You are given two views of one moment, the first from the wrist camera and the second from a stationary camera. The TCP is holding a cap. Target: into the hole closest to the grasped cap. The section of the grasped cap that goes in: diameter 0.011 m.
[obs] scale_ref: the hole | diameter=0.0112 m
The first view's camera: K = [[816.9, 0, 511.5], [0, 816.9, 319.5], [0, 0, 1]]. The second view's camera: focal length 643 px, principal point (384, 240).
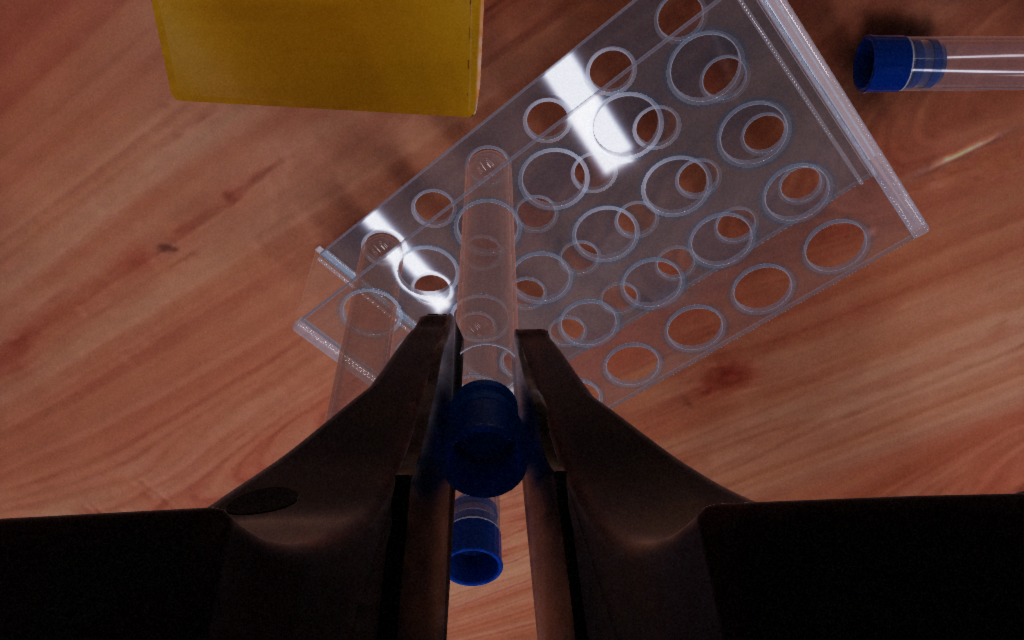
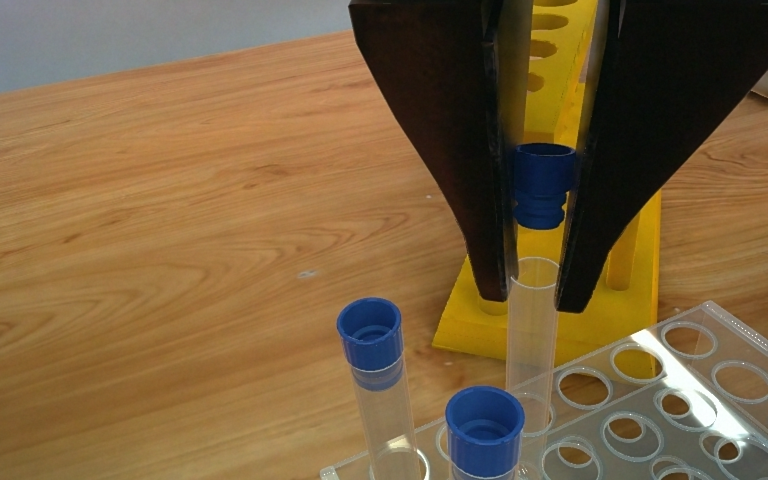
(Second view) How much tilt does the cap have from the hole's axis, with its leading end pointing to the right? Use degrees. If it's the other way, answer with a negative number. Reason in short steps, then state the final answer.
Leading end at (538, 223)
10 mm back along its center line: (542, 179)
If it were straight, that would be at (540, 184)
The difference has a component of 1.7 px to the right
At about 4.78 px/mm, that's 1.7 / 4.78 = 0.4 mm
Its rear end leans asin(0.4 / 10) = 2° that way, so its leading end points to the left
So: -2
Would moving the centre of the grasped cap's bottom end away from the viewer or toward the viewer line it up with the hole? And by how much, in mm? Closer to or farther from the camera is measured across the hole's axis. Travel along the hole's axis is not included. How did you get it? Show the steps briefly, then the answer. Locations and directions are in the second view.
The second view: leading end at (538, 223), hole at (535, 272)
The first view: leading end at (484, 403), hole at (486, 368)
Let g be the gap along the axis, d the offset away from the second view's camera, and s the offset to the right in the second view
s ≈ 0.1 mm
In the second view it looks 11.0 mm out along the axis: 0.79 g + 0.61 d = 11.0
In the first view it looks 5.8 mm out along the axis: 0.69 g - 0.72 d - 0.07 s = 5.8
Solving: g = 11.6 mm, d = 3.0 mm
So: toward, 3.0 mm
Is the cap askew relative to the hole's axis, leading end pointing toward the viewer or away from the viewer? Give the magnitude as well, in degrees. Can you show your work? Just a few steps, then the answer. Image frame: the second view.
If it were straight, the cap would be seen about 56° from end-on
It's seen about 71° from end-on
Its rear end leans 71 - 56 = 15° away from the viewer, so its leading end points toward the viewer
So: toward, 15 degrees
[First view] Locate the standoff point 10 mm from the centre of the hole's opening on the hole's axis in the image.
(485, 409)
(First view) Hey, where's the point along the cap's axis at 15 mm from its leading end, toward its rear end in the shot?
(484, 456)
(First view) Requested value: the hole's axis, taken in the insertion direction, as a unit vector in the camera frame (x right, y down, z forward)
[-0.01, -0.65, 0.76]
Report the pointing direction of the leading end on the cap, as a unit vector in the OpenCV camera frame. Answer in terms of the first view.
[-0.03, -0.43, 0.90]
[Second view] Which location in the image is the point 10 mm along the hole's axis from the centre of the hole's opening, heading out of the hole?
(537, 236)
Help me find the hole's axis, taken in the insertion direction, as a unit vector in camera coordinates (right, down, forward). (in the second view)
[0.09, 0.82, 0.57]
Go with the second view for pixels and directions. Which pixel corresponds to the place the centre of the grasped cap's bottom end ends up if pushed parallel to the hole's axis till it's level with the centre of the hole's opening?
(536, 264)
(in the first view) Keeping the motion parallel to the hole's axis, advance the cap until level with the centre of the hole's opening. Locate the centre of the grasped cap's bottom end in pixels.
(485, 356)
